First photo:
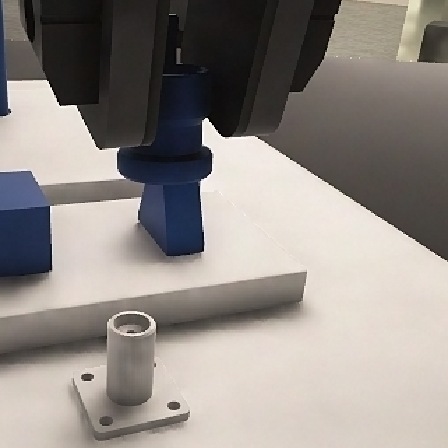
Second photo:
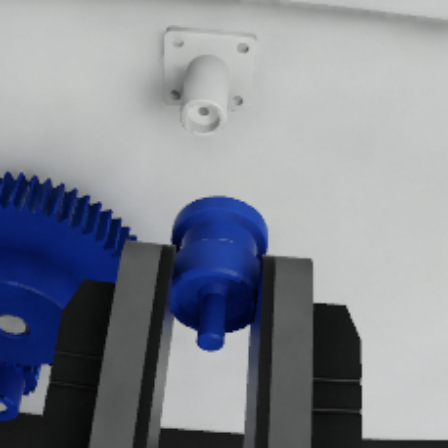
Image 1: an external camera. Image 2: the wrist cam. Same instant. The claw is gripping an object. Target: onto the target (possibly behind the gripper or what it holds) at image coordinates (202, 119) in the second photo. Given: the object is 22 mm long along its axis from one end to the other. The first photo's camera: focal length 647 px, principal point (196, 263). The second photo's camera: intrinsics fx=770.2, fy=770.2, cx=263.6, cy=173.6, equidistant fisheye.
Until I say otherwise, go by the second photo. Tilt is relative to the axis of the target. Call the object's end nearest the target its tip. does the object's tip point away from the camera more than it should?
yes

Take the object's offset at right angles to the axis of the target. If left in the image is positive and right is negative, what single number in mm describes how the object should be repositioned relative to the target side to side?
+4.4 mm

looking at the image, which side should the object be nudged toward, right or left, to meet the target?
left

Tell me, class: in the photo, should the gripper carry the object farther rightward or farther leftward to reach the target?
It should carry it farther leftward.
